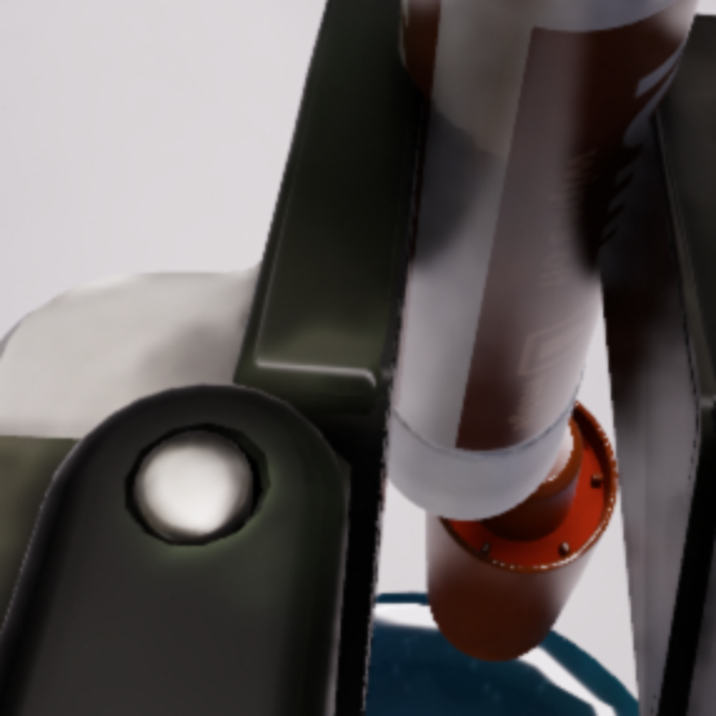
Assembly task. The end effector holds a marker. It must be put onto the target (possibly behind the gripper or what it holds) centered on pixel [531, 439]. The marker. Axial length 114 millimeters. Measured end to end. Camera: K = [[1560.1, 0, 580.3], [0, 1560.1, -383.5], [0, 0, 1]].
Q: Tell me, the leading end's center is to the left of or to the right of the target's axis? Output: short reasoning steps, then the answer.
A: Leading end at (467, 412), target at (531, 439)
Gap along the axis ≈ 7.4 mm
Pushed straight on, it lands at (458, 457)
Its miss has a component of 67.4 px to the left
Scale that way ≈ 10.51 px/mm
Offset = 67.4 / 10.51 = 6.4 mm
Answer: left
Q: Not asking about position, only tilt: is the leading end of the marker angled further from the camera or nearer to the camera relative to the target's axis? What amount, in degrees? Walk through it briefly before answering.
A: Leading end at (467, 412)
50 mm back along its center line: (516, 155)
If it were straight, that would be at (546, 31)
The difference has a component of 116.0 px nearer to the camera
At about 10.73 px/mm, that's 116.0 / 10.73 = 10.8 mm
Its tail end leans asin(10.8 / 50) = 12° that way, so its leading end points further from the camera
Answer: further, 12 deg
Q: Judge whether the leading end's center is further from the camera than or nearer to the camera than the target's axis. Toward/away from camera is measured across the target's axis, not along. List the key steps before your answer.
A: Leading end at (467, 412), target at (531, 439)
Gap along the axis ≈ 7.4 mm
Pushed straight on, it lands at (458, 457)
Its miss has a component of 35.9 px nearer to the camera
Scale that way ≈ 10.21 px/mm
Offset = 35.9 / 10.21 = 3.5 mm
Answer: nearer
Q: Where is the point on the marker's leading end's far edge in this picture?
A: (491, 315)
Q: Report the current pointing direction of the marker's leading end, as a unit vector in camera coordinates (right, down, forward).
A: [-0.12, 0.71, 0.69]
